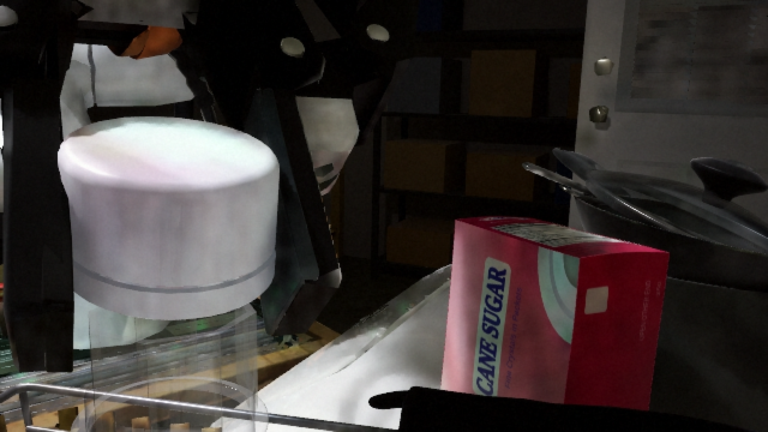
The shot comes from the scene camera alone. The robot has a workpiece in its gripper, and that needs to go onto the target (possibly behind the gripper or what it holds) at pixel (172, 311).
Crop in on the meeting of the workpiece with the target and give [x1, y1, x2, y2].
[0, 90, 290, 380]
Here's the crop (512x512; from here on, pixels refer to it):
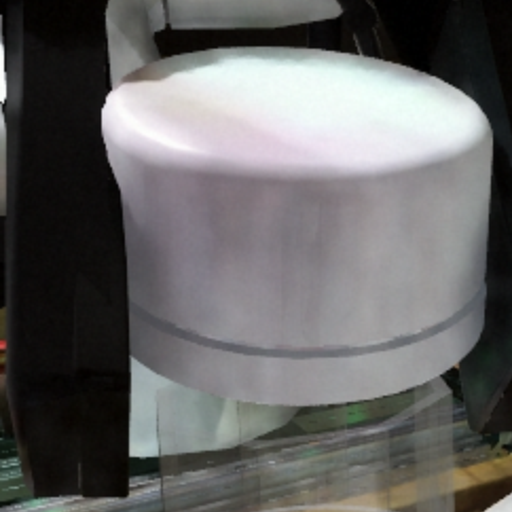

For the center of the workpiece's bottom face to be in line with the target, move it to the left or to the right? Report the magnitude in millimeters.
0 mm

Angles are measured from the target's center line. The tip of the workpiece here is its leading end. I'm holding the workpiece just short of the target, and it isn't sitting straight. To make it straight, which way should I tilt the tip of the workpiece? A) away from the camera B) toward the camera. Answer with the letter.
B

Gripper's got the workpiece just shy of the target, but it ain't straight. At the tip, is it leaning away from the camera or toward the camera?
Away
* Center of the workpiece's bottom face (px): (303, 306)
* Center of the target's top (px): (303, 390)
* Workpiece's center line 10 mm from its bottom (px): (306, 205)
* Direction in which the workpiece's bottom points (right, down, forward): [-0.16, 0.90, 0.41]
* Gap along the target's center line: 8 mm
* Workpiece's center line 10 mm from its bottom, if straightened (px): (299, 196)
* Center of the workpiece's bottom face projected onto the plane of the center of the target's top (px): (307, 396)
